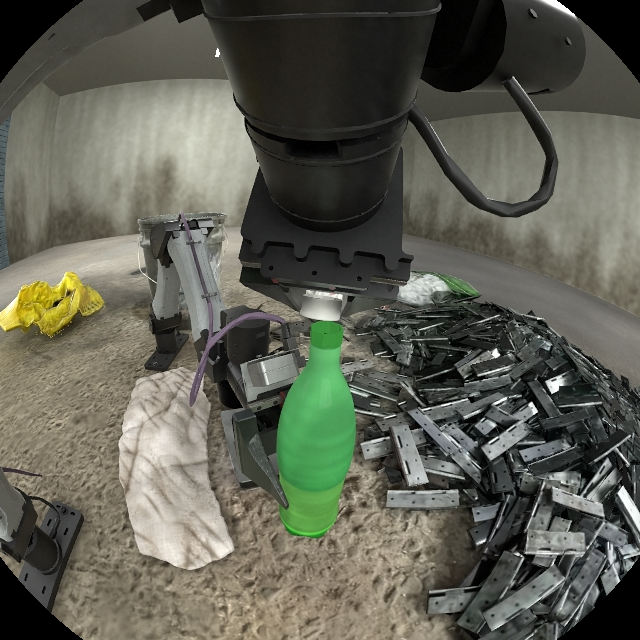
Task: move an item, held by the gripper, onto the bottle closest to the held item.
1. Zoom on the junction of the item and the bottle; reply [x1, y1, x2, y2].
[270, 260, 370, 360]
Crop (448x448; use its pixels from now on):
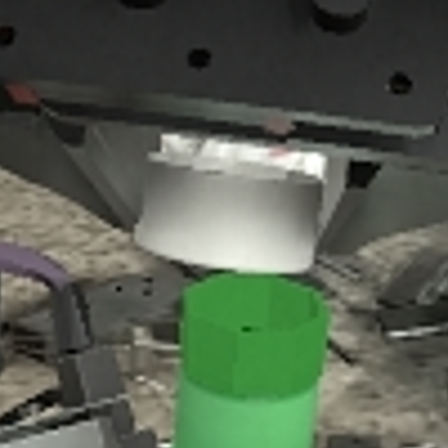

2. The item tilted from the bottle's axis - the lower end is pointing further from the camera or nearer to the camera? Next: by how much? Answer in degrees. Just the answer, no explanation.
13 degrees nearer

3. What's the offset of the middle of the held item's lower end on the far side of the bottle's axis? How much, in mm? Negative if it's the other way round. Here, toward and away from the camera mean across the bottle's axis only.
6.5

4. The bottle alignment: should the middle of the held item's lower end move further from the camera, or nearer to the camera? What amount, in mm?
6.5 mm nearer

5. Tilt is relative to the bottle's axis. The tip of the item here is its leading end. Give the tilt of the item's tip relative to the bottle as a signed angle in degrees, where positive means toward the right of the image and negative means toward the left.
-3°

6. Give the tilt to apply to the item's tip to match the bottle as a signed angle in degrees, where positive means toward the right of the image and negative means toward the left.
+3°

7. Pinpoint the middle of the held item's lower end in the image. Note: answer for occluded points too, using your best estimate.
(222, 254)

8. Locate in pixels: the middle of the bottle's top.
(256, 301)

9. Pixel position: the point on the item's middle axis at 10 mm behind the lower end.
(230, 195)

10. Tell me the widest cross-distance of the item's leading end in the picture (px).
178

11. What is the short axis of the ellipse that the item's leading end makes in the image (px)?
29

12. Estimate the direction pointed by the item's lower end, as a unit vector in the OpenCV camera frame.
[-0.14, 0.98, 0.17]

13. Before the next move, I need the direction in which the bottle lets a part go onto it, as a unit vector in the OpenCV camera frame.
[-0.07, 0.92, 0.39]

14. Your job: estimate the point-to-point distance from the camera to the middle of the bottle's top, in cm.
20.1 cm

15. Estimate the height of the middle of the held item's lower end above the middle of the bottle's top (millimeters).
5.1

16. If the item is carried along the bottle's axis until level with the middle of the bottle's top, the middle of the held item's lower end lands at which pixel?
(220, 282)
